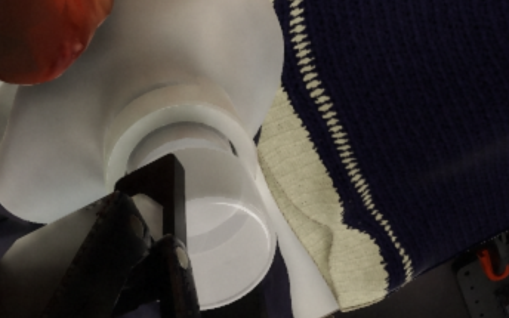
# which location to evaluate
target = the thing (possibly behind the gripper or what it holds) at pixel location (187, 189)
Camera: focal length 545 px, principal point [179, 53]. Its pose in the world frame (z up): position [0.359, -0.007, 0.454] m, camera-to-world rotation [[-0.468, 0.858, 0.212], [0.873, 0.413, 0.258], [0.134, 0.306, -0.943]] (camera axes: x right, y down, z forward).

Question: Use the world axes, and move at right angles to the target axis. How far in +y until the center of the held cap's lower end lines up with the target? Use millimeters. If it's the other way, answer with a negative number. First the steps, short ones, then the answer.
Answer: Move right ≈ 0.1 mm, along [-0.67, 0.75, 0.00]
Move away from the camera ≈ -0.3 mm, along [0.75, 0.67, 0.00]
y: 0.1 × 0.75 + -0.3 × 0.67 = -0.1 mm
Answer: -0.1

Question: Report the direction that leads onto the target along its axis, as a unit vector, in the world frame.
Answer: [0.00, 0.00, -1.00]

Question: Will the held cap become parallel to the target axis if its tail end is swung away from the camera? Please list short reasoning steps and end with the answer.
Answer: If it were straight, the held cap would be seen about 34° from end-on
It's seen about 37° from end-on
Its tail end leans 37 - 34 = 3° away from the camera, so its leading end points towards the camera
Answer: no

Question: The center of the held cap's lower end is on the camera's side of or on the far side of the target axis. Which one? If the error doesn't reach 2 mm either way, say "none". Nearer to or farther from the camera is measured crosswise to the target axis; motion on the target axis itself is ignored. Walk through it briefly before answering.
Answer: Leading end at [190, 203], target at [187, 189]
Gap along the axis ≈ 8.3 mm
Pushed straight on, it lands at [187, 189]
Its miss has a component of 0.7 px away from the camera
Scale that way ≈ 2.43 px/mm
Offset = 0.7 / 2.43 = 0.3 mm
Answer: none

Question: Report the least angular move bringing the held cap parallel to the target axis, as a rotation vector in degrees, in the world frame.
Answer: [2, -2, 0]

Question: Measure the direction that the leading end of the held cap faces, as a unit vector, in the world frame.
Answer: [-0.03, -0.04, -1.00]

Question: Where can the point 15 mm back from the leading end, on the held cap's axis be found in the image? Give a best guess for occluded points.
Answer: [199, 231]

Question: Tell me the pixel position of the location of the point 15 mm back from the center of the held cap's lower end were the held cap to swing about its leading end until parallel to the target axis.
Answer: [198, 230]

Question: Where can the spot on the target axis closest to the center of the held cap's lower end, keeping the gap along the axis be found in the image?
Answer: [190, 202]
